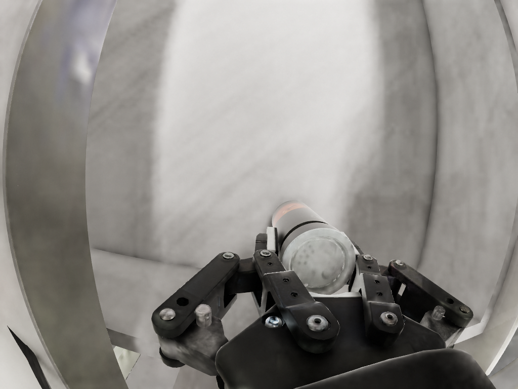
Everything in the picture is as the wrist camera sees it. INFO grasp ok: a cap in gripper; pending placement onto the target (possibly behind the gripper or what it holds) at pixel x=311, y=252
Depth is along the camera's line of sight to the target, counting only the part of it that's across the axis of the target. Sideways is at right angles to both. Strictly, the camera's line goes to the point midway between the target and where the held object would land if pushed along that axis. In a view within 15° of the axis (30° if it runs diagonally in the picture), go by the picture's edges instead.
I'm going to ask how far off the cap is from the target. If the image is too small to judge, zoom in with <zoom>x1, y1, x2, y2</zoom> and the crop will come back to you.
<zoom>230, 180, 350, 300</zoom>
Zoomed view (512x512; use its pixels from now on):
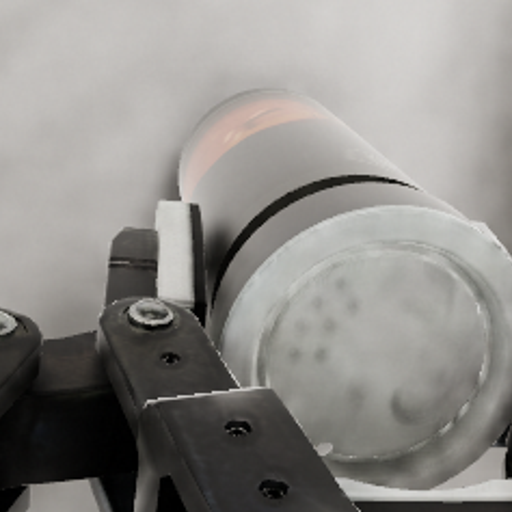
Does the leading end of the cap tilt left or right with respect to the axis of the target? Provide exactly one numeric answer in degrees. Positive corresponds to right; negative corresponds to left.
0
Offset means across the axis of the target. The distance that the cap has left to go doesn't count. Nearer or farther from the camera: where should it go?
farther
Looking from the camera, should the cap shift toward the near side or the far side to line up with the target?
Far side
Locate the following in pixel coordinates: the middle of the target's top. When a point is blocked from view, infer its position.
(349, 309)
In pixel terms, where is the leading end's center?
(361, 328)
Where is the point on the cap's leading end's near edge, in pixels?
(289, 204)
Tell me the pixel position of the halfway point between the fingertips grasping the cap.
(312, 259)
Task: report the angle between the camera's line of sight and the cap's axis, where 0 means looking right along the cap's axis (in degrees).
26
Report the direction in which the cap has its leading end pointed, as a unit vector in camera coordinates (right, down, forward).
[0.02, -0.12, 0.99]
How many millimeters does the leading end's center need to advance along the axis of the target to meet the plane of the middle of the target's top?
11.8 mm
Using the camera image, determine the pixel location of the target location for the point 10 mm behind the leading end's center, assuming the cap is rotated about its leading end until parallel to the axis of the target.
(378, 358)
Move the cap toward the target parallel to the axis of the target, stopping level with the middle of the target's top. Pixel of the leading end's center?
(343, 297)
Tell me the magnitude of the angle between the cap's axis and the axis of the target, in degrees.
1
